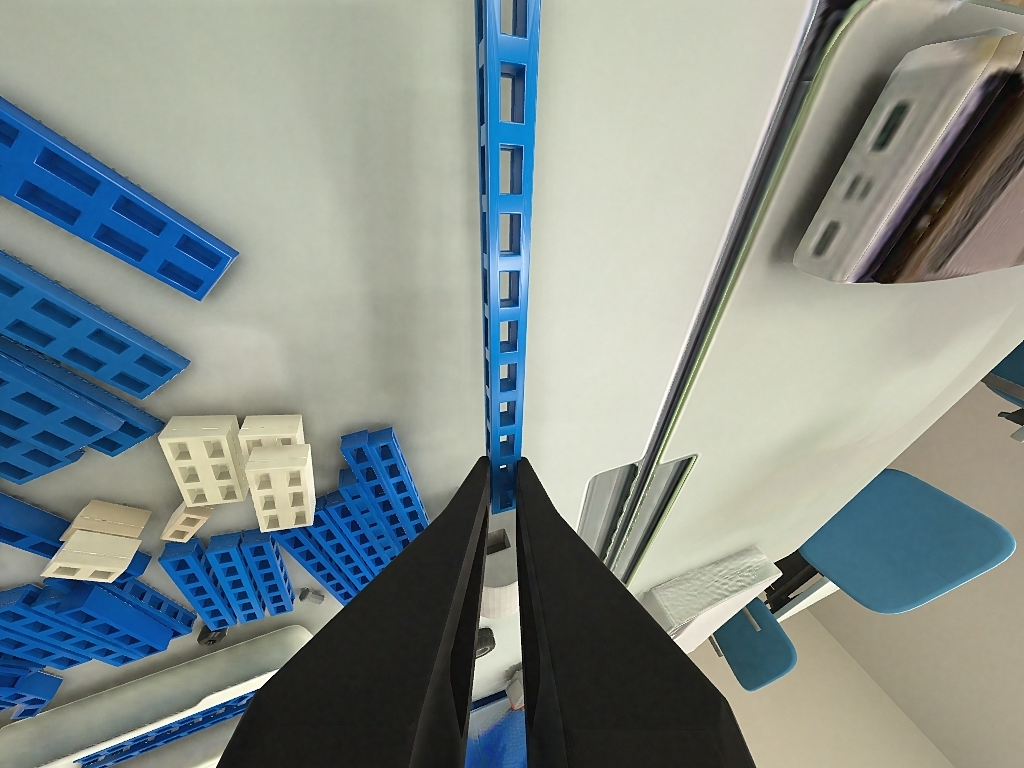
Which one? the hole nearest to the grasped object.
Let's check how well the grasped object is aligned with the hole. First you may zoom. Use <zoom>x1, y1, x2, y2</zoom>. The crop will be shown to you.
<zoom>400, 400, 610, 610</zoom>
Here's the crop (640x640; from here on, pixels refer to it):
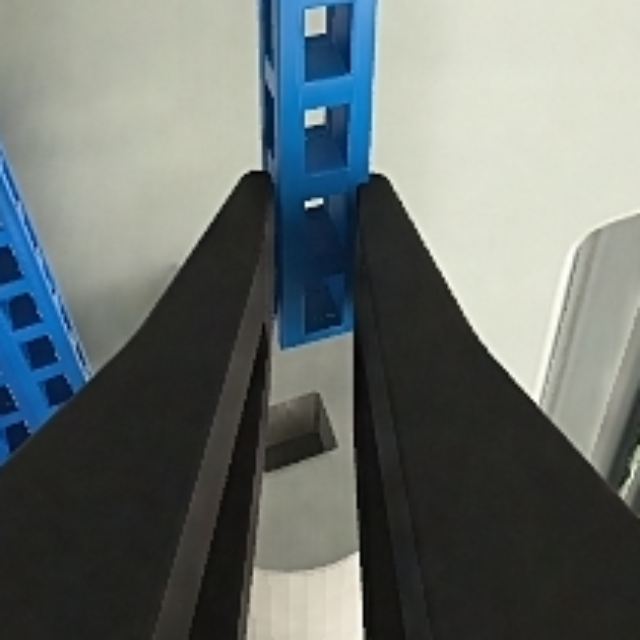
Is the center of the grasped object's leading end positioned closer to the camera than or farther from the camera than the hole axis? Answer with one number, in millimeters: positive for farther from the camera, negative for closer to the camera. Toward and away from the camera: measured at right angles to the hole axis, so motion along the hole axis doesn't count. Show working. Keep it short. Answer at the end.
Leading end at (313, 314), hole at (292, 430)
Gap along the axis ≈ 40.9 mm
Pushed straight in, it lands at (312, 482)
Its miss has a component of 52.7 px closer to the camera
Scale that way ≈ 6.99 px/mm
Offset = 52.7 / 6.99 = 7.5 mm
Final answer: -7.5
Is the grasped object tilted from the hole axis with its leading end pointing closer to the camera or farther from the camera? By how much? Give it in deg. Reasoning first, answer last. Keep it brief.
If it were straight, the grasped object would be seen about 33° from end-on
It's seen about 41° from end-on
Its back end leans 41 - 33 = 8° farther from the camera, so its leading end points closer to the camera
Final answer: 8° closer
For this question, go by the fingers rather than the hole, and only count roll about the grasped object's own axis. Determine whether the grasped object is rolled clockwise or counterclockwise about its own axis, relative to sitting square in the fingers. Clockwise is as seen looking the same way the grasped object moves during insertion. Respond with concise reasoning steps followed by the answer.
Across its leading end, its midline runs from (272, 325) to (353, 304)
Square in the fingers, that would run from (271, 314) to (355, 315)
So it's rolled about 19° counterclockwise
Final answer: counterclockwise
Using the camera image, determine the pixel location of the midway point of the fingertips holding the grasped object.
(315, 214)
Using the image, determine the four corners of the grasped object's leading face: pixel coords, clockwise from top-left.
(264, 299), (342, 280), (364, 330), (281, 352)
